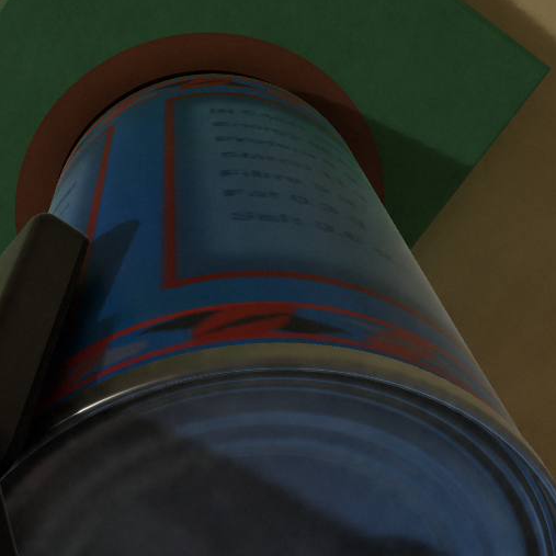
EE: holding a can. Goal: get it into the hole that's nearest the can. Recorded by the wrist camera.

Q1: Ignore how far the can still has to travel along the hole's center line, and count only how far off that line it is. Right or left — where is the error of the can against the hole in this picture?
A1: Right
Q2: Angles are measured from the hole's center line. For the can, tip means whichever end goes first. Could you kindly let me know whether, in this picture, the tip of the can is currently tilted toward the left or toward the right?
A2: The tip is tilted toward the right.
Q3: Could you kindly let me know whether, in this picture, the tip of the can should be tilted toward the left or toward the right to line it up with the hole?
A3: The tip should be tilted toward the left.
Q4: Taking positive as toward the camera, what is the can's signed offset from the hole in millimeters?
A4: +2.9 mm
